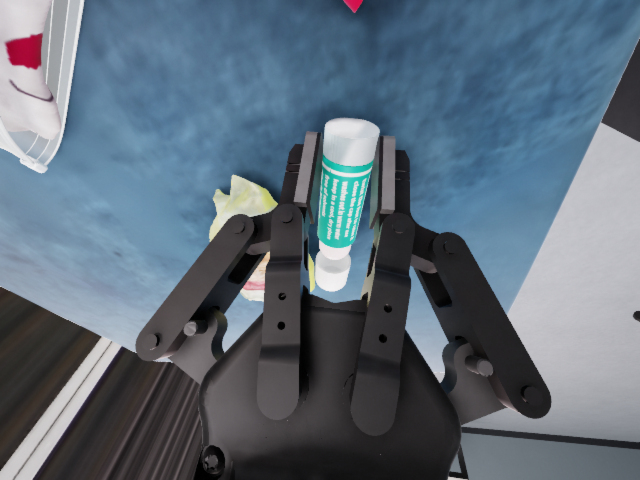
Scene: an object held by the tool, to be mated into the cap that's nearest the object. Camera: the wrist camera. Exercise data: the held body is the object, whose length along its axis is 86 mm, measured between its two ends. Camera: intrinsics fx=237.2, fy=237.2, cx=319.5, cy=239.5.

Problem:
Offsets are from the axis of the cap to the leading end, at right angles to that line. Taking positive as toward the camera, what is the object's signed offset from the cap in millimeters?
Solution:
-1.9 mm
